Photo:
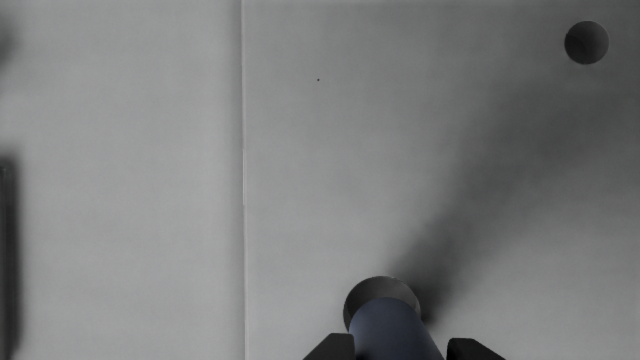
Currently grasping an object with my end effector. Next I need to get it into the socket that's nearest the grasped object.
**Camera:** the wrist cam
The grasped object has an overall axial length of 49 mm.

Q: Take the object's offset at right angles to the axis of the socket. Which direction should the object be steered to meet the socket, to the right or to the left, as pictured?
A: It should be steered to the left.
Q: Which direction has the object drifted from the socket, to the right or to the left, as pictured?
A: It has drifted to the right.
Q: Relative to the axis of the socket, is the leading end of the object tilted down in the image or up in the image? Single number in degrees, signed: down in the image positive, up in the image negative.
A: 1.2
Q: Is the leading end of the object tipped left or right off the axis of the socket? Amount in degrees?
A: Left, 3.6°
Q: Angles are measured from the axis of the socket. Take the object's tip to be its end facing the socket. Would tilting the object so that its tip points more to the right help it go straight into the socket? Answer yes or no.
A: yes
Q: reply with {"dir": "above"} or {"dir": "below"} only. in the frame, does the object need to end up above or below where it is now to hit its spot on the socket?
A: {"dir": "above"}
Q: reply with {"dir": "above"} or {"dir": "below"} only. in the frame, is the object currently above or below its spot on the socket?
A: {"dir": "below"}
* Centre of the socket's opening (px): (381, 314)
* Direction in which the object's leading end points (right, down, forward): [0.02, 0.00, 1.00]
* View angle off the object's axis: 14.3°
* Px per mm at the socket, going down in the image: 4.5
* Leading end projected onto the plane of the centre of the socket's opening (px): (385, 328)
